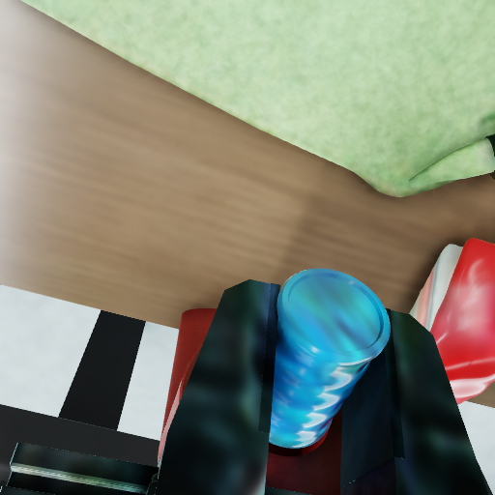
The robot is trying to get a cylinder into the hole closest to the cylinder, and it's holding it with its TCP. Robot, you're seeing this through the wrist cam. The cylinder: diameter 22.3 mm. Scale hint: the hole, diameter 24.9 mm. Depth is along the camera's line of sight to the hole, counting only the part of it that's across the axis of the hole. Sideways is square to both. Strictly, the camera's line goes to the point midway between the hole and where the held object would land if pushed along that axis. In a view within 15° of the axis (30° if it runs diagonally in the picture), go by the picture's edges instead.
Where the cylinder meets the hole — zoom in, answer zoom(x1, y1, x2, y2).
zoom(160, 245, 410, 495)
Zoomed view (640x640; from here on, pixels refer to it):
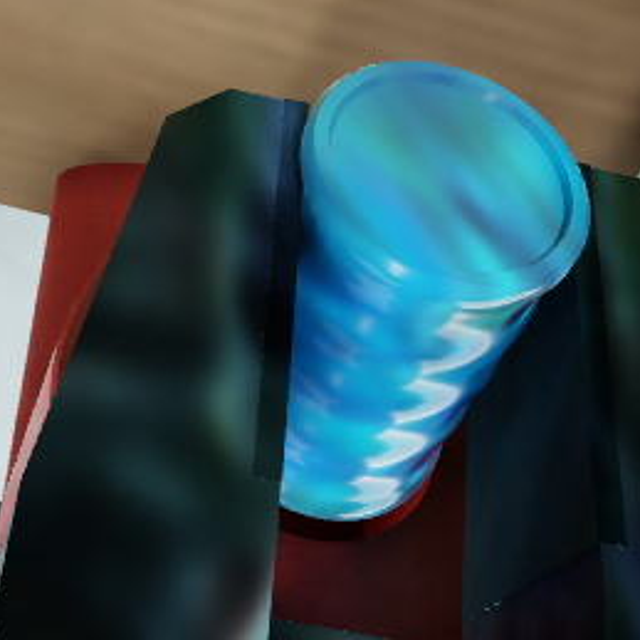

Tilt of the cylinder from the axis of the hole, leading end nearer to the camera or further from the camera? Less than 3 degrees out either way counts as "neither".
neither

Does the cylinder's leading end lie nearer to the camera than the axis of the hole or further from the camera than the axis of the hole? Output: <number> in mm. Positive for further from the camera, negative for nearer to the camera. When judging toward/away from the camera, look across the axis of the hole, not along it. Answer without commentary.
-2.0

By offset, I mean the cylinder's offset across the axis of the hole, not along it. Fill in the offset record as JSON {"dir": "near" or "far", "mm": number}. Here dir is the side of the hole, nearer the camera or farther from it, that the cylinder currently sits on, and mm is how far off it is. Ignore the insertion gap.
{"dir": "near", "mm": 2.0}

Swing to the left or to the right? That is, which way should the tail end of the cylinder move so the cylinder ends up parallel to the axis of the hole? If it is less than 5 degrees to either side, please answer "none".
none
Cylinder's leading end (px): (321, 406)
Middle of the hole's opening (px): (312, 412)
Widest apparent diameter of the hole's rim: 270 px
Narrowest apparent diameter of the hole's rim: 223 px
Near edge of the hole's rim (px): (248, 513)
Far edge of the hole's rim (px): (369, 323)
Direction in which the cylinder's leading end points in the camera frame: [-0.23, 0.70, 0.67]
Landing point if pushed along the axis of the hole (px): (306, 429)
